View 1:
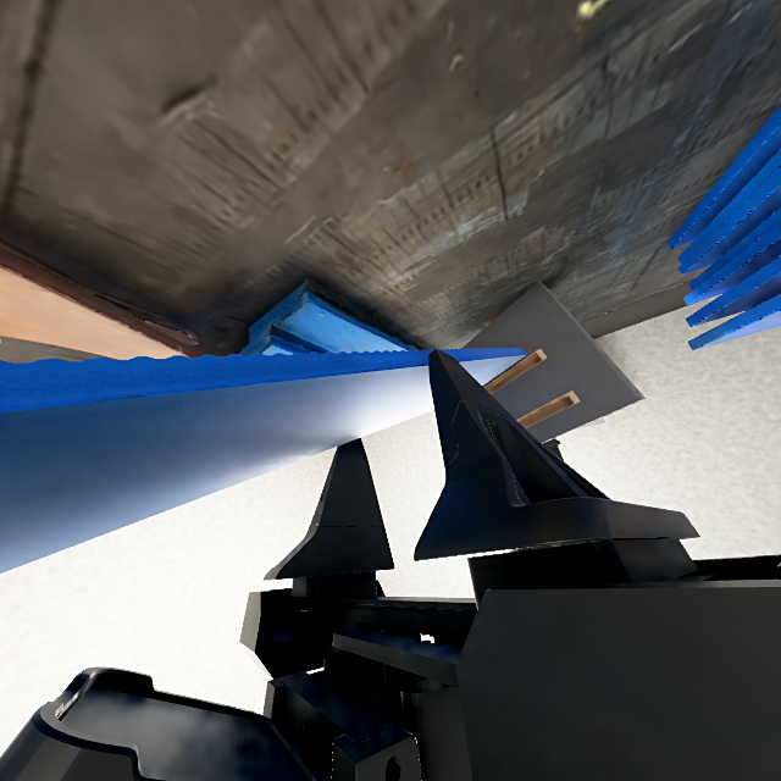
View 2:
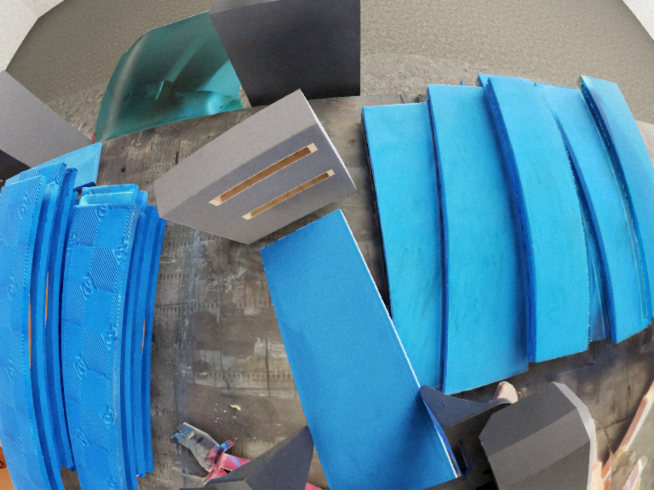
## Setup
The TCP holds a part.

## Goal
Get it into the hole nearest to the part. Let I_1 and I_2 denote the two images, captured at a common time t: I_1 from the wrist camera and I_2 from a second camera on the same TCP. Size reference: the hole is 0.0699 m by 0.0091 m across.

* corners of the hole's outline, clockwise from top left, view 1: (475, 393), (536, 351), (542, 360), (479, 400)
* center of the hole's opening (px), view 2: (287, 195)
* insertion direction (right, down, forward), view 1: [0.75, 0.01, 0.66]
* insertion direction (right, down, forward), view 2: [-0.38, -0.90, 0.24]
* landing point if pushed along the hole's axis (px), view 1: (505, 376)
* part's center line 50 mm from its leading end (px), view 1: (464, 381)
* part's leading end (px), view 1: (490, 374)
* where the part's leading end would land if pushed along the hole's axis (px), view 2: (286, 196)
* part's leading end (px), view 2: (300, 230)
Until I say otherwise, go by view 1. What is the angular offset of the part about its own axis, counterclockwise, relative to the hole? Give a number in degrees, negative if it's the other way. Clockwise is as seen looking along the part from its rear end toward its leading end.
0
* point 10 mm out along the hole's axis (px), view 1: (500, 378)
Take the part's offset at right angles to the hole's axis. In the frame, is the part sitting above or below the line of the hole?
Above
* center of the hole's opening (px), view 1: (505, 378)
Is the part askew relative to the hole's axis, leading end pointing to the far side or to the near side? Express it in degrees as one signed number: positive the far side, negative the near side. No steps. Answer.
7
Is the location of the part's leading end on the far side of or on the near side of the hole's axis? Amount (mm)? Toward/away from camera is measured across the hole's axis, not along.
far side, 0.3 mm
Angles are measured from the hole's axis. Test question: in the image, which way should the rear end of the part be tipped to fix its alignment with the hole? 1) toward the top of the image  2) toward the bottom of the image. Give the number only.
1
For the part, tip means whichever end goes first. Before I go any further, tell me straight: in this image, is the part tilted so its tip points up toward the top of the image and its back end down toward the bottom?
Yes
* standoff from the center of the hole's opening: 29.2 mm
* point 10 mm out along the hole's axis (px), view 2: (291, 206)
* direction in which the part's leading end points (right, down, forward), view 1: [0.68, -0.15, 0.72]
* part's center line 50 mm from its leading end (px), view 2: (321, 292)
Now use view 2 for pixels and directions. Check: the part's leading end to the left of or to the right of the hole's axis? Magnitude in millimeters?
left, 0.6 mm
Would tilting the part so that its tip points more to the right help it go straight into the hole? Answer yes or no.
no
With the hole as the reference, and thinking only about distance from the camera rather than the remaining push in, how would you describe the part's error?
Further from the camera than the target
